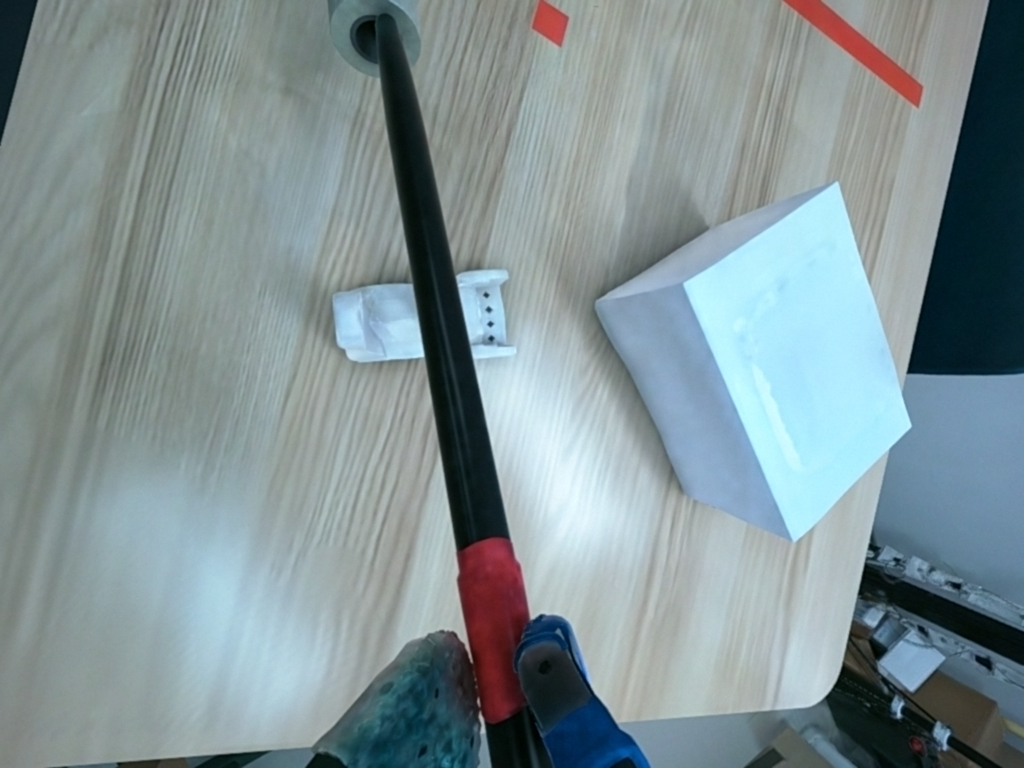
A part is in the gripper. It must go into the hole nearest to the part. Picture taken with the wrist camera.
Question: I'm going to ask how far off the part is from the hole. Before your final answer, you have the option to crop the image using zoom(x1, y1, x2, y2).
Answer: zoom(310, 0, 480, 170)
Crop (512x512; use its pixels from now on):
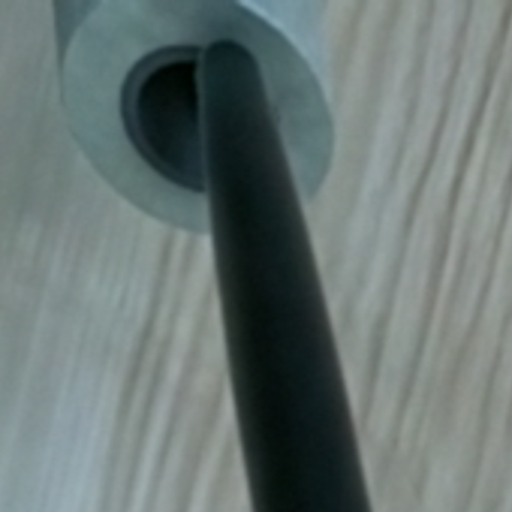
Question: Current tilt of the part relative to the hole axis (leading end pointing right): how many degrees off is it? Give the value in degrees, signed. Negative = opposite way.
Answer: -3
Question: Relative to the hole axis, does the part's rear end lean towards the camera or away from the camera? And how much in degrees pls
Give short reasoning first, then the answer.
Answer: If it were straight, the part would be seen about 41° from end-on
It's seen about 28° from end-on
Its rear end leans 41 - 28 = 13° towards the camera, so its leading end points away from the camera
Final answer: 13 degrees towards
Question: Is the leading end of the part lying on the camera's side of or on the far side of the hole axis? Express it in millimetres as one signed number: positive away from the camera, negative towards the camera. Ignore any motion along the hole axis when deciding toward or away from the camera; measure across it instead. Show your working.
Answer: Leading end at (228, 65), hole at (202, 124)
Gap along the axis ≈ 0.5 mm
Pushed straight in, it lands at (228, 61)
Its miss has a component of 67.3 px towards the camera
Scale that way ≈ 8.43 px/mm
Offset = 67.3 / 8.43 = 8.0 mm
Final answer: -8.0
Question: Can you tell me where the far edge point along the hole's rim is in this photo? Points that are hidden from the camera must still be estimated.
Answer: (208, 181)
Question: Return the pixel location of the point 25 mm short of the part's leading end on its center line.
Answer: (255, 211)
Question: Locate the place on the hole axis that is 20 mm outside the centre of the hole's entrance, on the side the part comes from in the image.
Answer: (215, 274)
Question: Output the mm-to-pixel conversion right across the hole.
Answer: 8.7
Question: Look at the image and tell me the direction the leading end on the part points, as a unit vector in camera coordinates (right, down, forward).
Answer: [-0.22, -0.92, 0.31]
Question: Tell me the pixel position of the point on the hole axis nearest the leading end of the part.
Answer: (202, 128)
